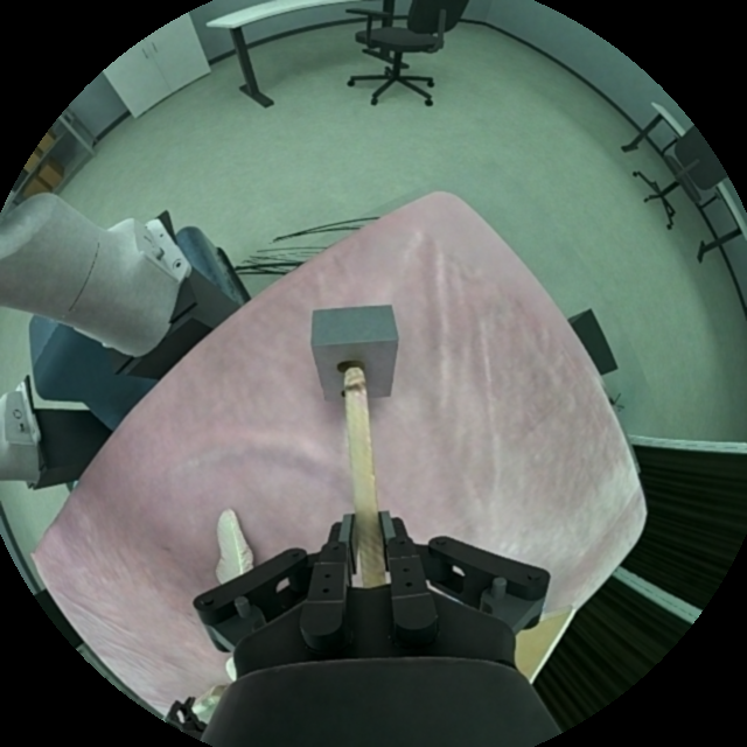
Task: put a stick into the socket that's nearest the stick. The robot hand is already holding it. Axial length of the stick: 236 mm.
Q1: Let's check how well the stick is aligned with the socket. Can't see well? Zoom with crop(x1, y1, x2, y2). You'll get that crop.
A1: crop(290, 320, 410, 440)
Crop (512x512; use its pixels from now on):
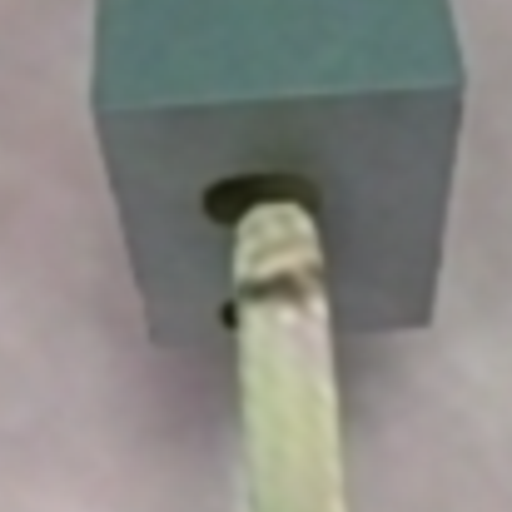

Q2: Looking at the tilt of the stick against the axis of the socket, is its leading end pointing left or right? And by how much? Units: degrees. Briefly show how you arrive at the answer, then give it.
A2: Leading end at [274, 211]
30 mm back along its center line: [288, 385]
If it were straight, that would be at [287, 372]
The difference has a component of 0.3 px right
At about 6.44 px/mm, that's 0.3 / 6.44 = 0.0 mm
Its back end leans asin(0.0 / 30) = 0° that way
Final answer: 0°

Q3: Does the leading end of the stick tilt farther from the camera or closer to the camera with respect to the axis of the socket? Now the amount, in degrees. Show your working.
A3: Leading end at [274, 211]
30 mm back along its center line: [288, 385]
If it were straight, that would be at [287, 372]
The difference has a component of 16.2 px farther from the camera
At about 2.85 px/mm, that's 16.2 / 2.85 = 5.7 mm
Its back end leans asin(5.7 / 30) = 11° that way, so its leading end points closer to the camera
Final answer: 11° closer

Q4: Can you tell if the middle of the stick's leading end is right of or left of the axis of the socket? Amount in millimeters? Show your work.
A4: Leading end at [274, 211], socket at [260, 200]
Gap along the axis ≈ 2.6 mm
Pushed straight in, it lands at [273, 198]
Its miss has a component of 13.5 px right
Scale that way ≈ 5.97 px/mm
Offset = 13.5 / 5.97 = 2.3 mm
Final answer: 2.3 mm right
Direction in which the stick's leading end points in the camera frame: [-0.10, -0.92, 0.38]
